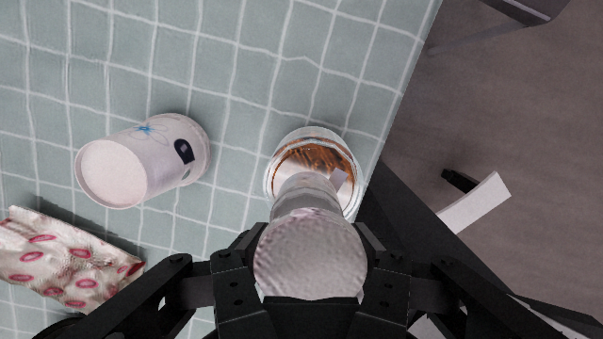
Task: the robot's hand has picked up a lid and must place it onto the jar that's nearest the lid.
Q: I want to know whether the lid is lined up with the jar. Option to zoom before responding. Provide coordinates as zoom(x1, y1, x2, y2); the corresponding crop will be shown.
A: zoom(210, 159, 390, 339)
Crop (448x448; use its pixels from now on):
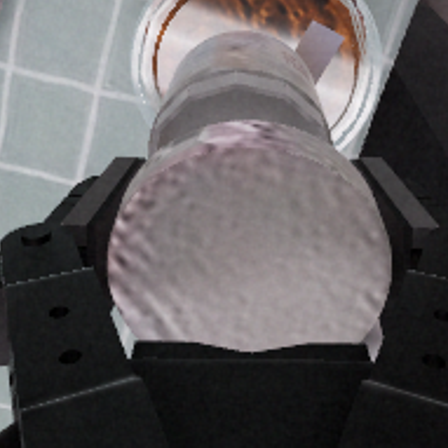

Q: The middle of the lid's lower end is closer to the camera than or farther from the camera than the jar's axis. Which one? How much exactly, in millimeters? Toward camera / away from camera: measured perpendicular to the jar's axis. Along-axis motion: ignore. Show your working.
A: Leading end at (248, 240), jar at (239, 171)
Gap along the axis ≈ 32.0 mm
Pushed straight on, it lands at (248, 162)
Its miss has a component of 9.9 px closer to the camera
Scale that way ≈ 3.48 px/mm
Offset = 9.9 / 3.48 = 2.8 mm
So: closer, 2.8 mm

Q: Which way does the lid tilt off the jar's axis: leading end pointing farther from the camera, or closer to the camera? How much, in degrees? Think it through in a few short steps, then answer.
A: Leading end at (248, 240)
10 mm back along its center line: (248, 272)
If it were straight, that would be at (247, 272)
The difference has a component of 0.4 px closer to the camera
At about 4.38 px/mm, that's 0.4 / 4.38 = 0.1 mm
Its rear end leans asin(0.1 / 10) = 1° that way, so its leading end points farther from the camera
So: farther, 1°
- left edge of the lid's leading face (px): (116, 237)
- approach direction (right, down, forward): [0.04, -0.30, 0.95]
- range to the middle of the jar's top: 16.7 cm
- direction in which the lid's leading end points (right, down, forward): [0.03, -0.29, 0.96]
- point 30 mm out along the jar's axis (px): (237, 245)
